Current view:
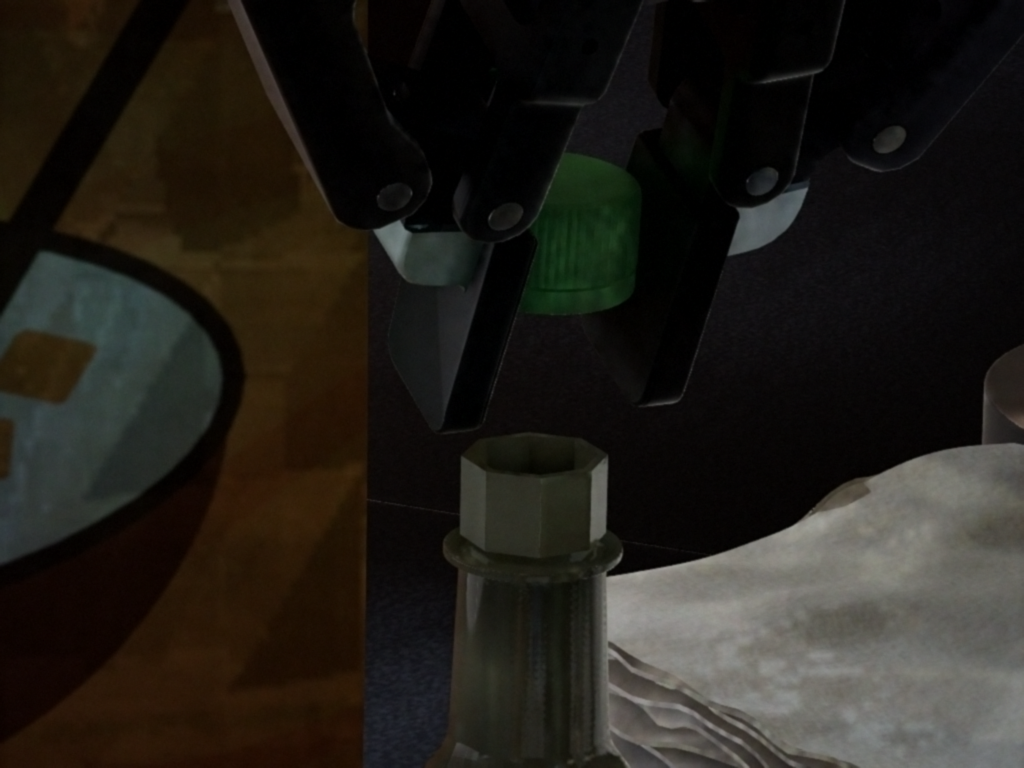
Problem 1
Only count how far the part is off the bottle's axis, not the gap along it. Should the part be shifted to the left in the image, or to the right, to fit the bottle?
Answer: It should be shifted to the left.
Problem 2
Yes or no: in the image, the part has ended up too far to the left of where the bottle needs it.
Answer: No
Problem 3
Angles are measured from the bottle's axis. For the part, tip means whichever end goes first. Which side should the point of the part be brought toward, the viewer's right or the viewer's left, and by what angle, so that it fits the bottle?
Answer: The viewer's right, 2.6°
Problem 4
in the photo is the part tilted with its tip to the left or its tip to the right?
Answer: left
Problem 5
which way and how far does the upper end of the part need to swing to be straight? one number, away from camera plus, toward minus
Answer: +5.1°
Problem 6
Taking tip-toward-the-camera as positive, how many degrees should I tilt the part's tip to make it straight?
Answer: 5.1 degrees
